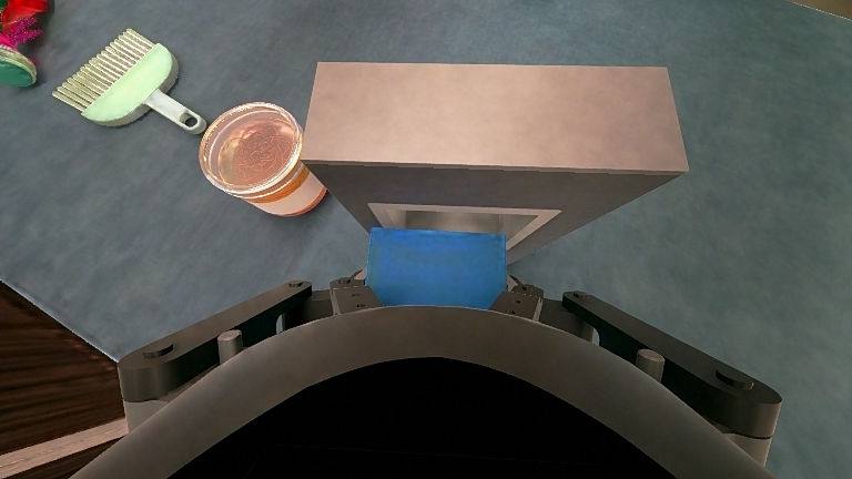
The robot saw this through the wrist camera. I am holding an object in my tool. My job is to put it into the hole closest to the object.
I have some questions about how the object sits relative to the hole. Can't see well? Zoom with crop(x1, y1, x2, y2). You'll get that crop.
crop(270, 0, 660, 390)
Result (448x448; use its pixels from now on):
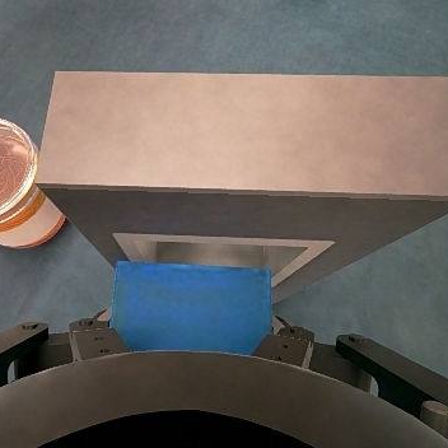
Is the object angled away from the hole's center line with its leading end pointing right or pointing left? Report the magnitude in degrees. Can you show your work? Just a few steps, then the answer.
Leading end at [191, 282]
30 mm back along its center line: [188, 343]
If it were straight, that would be at [189, 343]
The difference has a component of 0.4 px left
At about 2.09 px/mm, that's 0.4 / 2.09 = 0.2 mm
Its back end leans asin(0.2 / 30) = 0° that way
Answer: 0°
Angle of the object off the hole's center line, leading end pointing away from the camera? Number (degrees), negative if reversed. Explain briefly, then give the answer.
If it were straight, the object would be seen about 77° from end-on
It's seen about 77° from end-on
Its back end leans 77 - 77 = 0°
Answer: 0
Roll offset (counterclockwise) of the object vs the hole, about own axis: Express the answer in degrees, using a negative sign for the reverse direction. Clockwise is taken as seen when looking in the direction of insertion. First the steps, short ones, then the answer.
Across its leading end, its midline runs from [130, 279] to [253, 285]
Matched to the hole, that would run from [130, 279] to [254, 285]
So it's rolled about 1° clockwise
Answer: -1
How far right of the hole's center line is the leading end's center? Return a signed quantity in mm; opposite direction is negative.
-10.4
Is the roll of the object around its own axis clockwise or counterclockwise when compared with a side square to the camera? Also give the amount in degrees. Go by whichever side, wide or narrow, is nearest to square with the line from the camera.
clockwise, 1°
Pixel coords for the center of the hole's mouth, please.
[213, 267]
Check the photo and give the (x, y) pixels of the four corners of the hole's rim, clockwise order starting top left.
[133, 240], [309, 247], [264, 284], [153, 279]
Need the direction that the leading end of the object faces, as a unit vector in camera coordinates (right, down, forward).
[0.06, -0.96, 0.26]
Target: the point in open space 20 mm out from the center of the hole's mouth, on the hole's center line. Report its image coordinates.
[212, 307]
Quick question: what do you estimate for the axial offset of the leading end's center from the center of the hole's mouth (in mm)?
7.2 mm
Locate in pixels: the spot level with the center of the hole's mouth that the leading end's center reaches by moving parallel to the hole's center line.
[192, 268]
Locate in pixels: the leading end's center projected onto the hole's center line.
[212, 281]
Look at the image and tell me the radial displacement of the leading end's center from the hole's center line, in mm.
11.3 mm
